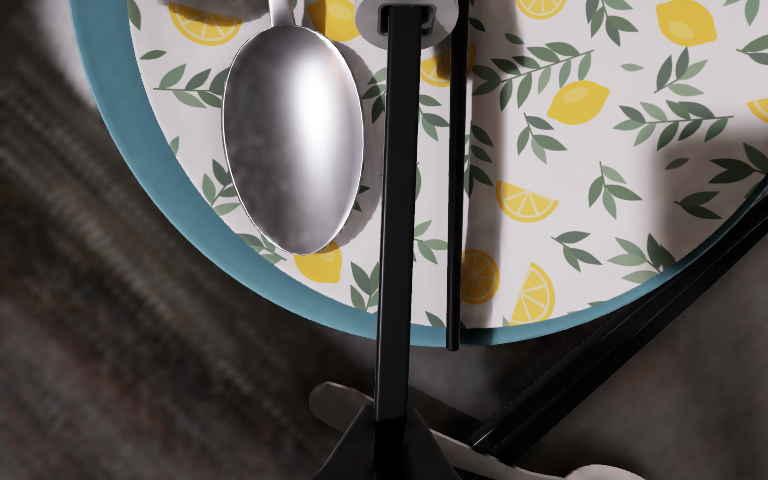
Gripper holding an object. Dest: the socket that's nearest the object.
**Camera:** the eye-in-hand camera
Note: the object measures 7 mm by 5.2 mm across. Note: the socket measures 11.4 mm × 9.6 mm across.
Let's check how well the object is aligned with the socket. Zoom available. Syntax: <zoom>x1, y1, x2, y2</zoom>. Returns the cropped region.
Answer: <zoom>340, 0, 480, 140</zoom>
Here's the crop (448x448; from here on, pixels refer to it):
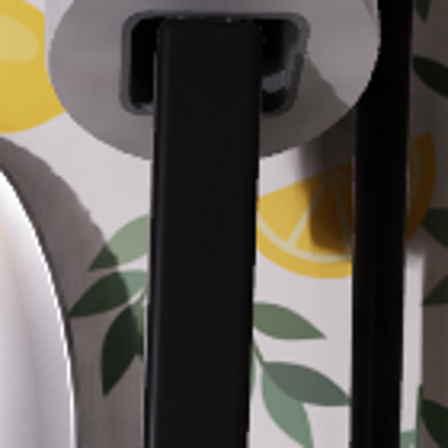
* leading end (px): [209, 33]
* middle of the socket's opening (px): [211, 66]
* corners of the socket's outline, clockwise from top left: [131, 16], [303, 18], [284, 112], [128, 111]
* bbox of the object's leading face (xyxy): [154, 10, 266, 56]
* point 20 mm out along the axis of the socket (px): [219, 329]
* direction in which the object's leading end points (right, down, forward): [0.04, -1.00, 0.00]
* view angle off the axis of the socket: 52°
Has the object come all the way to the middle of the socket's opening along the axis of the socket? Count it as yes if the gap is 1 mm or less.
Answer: yes
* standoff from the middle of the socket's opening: 0.7 mm
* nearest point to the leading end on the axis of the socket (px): [212, 76]
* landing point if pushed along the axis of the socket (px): [208, 24]
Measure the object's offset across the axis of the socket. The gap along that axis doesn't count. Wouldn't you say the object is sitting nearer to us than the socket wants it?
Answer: Yes
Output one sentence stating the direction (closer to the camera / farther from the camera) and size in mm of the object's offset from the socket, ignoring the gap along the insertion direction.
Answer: The object is 4.2 mm closer to the camera.
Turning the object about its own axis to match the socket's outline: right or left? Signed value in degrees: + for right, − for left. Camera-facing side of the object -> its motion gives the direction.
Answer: -1
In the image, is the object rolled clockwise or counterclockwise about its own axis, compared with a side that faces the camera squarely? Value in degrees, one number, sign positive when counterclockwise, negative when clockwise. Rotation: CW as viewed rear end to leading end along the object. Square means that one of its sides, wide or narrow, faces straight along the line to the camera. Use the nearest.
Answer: -5
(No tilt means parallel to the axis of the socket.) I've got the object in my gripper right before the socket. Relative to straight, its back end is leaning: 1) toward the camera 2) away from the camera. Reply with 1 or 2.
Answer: 2
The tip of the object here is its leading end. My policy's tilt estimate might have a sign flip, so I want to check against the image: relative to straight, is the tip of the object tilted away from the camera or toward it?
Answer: The tip is tilted toward the camera.
